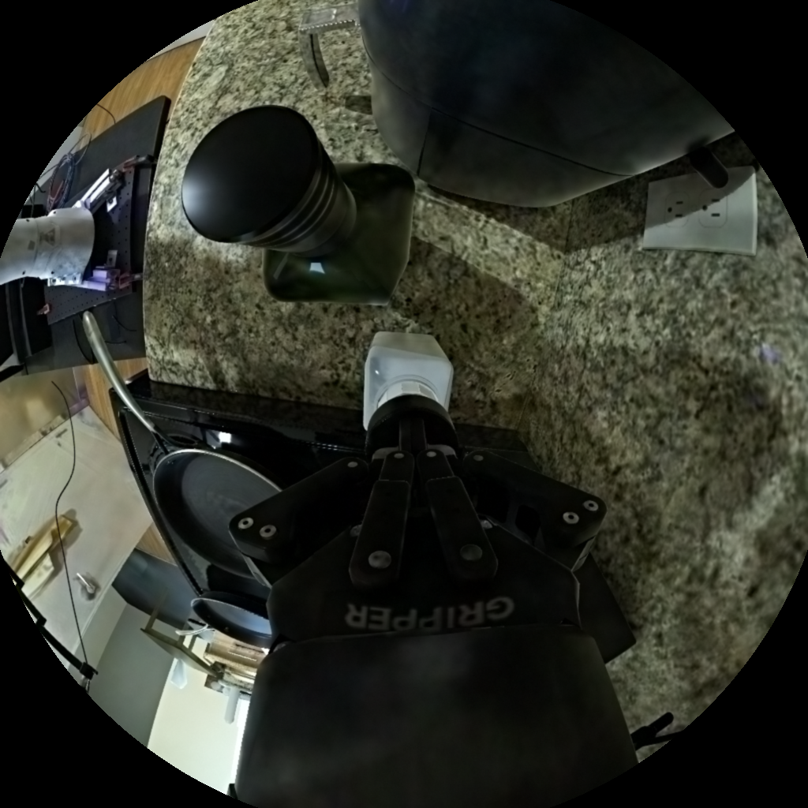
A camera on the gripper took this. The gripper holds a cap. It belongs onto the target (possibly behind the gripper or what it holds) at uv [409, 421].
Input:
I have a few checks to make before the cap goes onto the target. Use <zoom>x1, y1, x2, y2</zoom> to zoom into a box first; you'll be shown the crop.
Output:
<zoom>300, 340, 480, 520</zoom>
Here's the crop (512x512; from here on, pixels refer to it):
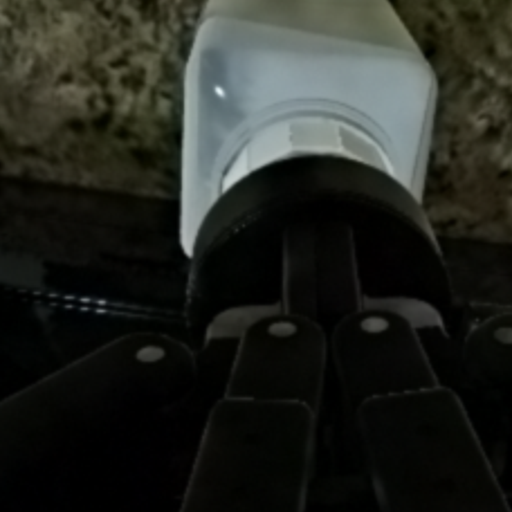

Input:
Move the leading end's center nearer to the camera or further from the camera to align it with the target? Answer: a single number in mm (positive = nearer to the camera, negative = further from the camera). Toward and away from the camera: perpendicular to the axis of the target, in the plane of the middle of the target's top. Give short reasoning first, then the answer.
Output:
Leading end at (314, 266), target at (311, 231)
Gap along the axis ≈ 31.0 mm
Pushed straight on, it lands at (307, 205)
Its miss has a component of 25.6 px nearer to the camera
Scale that way ≈ 3.42 px/mm
Offset = 25.6 / 3.42 = 7.5 mm
Final answer: -7.5

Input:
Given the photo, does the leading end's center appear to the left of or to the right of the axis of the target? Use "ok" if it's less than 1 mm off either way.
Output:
ok

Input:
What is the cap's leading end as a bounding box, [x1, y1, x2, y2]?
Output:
[191, 153, 434, 364]

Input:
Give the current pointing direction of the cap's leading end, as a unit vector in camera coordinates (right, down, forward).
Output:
[-0.05, -0.42, 0.91]

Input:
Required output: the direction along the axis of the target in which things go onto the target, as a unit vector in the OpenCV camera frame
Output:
[-0.03, -0.42, 0.91]

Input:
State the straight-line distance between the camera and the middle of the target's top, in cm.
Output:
22.1 cm

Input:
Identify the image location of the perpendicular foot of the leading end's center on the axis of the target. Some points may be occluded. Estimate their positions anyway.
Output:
(318, 294)
